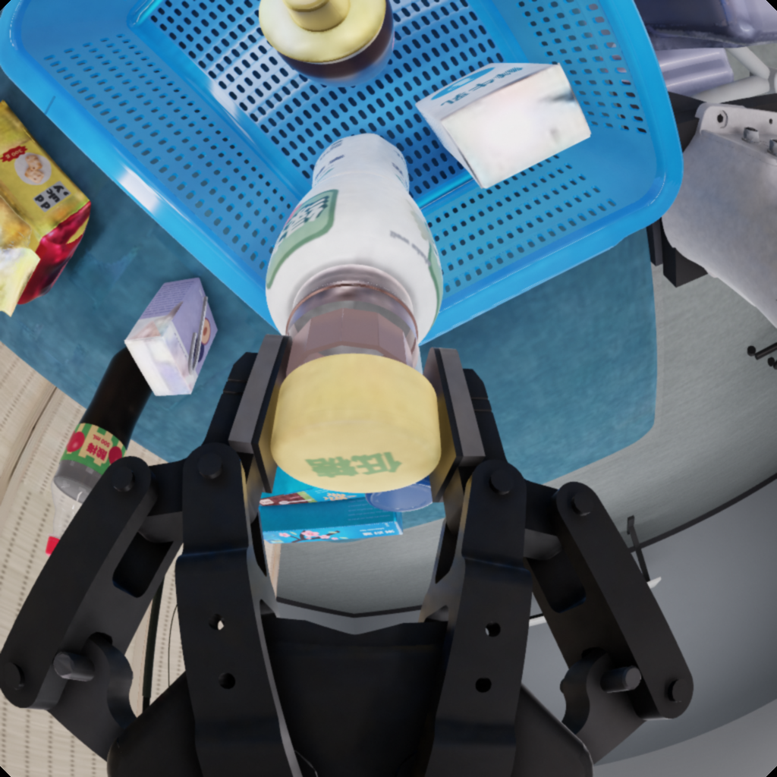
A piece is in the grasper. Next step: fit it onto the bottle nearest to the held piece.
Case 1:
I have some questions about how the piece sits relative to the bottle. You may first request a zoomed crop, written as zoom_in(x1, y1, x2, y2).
zoom_in(240, 300, 470, 530)
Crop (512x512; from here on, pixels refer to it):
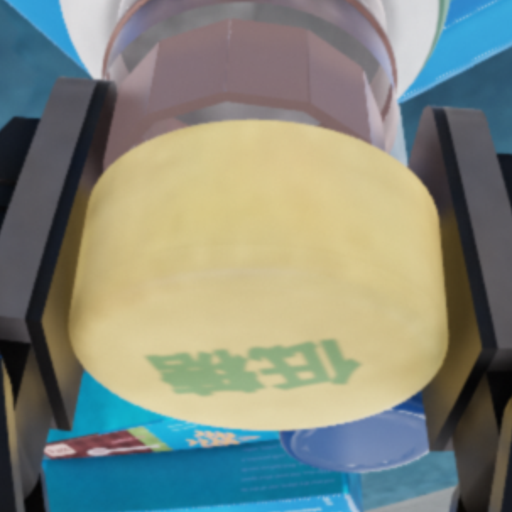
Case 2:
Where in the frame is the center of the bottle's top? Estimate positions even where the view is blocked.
(244, 203)
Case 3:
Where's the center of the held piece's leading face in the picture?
(262, 235)
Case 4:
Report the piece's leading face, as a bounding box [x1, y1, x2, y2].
[88, 117, 438, 318]
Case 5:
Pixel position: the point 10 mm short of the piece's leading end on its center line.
(259, 312)
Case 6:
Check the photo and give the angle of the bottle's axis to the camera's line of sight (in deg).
48 degrees
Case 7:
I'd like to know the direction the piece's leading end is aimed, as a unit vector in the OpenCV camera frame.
[-0.01, -0.80, 0.59]
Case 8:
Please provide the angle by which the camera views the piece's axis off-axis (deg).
56 degrees
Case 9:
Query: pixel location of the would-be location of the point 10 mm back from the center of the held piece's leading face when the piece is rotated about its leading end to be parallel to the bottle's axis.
(261, 306)
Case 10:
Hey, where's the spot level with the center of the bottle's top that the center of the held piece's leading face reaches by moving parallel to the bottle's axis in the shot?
(262, 205)
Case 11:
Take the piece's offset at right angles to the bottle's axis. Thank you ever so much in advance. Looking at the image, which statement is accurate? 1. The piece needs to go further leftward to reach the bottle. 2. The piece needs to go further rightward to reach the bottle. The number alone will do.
1
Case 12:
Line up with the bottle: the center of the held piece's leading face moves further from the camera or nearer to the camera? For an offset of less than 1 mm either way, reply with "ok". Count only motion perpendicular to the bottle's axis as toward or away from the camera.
ok
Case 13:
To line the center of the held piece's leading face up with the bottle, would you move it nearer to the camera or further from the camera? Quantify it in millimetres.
nearer, 0.3 mm
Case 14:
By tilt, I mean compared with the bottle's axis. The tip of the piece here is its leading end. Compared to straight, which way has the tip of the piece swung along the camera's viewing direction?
Toward the camera
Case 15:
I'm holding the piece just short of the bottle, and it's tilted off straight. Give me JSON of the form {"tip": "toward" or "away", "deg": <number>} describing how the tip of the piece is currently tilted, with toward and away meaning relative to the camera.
{"tip": "toward", "deg": 6}
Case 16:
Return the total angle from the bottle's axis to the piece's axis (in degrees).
6 degrees
